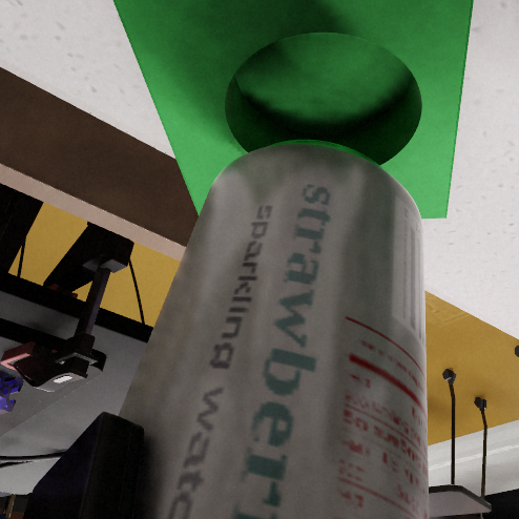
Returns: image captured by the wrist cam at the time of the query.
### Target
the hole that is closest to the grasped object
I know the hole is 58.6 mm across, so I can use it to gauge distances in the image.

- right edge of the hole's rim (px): [421, 115]
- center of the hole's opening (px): [322, 114]
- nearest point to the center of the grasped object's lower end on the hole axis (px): [322, 174]
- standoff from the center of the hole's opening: 23.4 mm
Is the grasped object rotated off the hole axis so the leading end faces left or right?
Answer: right
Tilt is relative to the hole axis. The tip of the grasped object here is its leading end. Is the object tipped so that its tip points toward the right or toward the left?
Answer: Its tip points toward the right.
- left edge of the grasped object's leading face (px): [235, 189]
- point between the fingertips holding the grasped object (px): [250, 485]
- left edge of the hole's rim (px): [225, 114]
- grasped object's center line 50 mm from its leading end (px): [281, 389]
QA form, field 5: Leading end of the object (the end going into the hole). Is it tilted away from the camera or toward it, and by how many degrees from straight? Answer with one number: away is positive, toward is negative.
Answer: 2°
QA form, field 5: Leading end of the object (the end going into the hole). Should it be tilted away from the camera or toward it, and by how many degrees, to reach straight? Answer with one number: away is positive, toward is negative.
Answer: -2°
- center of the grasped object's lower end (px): [316, 198]
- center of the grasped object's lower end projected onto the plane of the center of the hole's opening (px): [317, 139]
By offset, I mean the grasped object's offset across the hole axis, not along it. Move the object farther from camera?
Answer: No
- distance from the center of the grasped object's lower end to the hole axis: 10.4 mm
